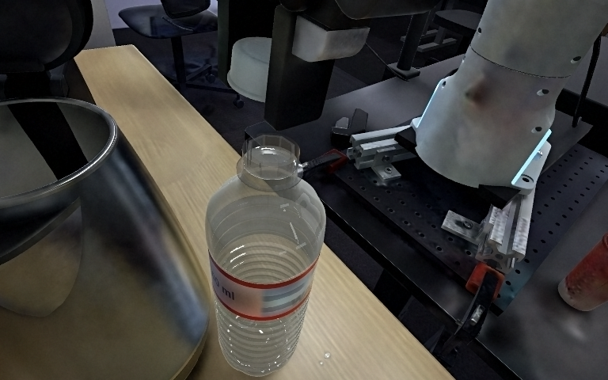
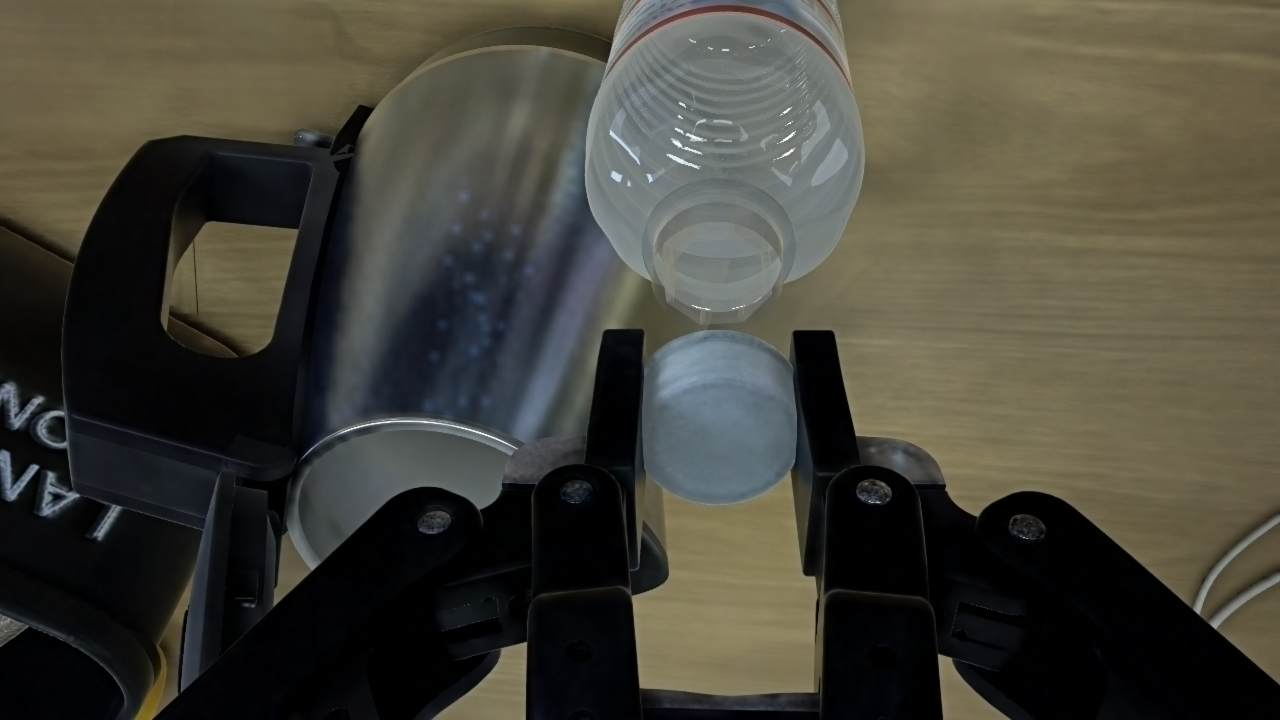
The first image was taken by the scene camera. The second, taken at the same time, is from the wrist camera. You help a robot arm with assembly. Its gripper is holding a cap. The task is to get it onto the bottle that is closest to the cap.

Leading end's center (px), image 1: (267, 84)
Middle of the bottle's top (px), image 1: (271, 148)
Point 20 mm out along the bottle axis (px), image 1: (274, 106)
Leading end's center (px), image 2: (716, 401)
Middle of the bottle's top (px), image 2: (716, 280)
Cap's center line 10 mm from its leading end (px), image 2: (717, 437)
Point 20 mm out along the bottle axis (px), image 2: (713, 342)
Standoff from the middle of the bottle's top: 30.9 mm
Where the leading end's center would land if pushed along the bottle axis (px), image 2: (720, 299)
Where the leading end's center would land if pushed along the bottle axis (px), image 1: (264, 152)
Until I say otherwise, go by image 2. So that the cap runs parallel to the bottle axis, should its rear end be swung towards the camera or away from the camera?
Away
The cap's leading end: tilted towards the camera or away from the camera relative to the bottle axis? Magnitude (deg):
Away, 4 degrees
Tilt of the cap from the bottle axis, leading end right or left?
Left
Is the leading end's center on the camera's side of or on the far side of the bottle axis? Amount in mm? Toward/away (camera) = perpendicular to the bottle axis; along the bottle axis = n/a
Far side, 4.3 mm
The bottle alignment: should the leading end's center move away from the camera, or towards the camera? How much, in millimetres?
Towards, 4.3 mm
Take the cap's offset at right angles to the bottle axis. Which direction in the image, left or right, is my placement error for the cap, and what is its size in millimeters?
Right, 1.0 mm
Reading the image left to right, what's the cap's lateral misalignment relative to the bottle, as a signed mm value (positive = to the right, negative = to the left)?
+1.0 mm
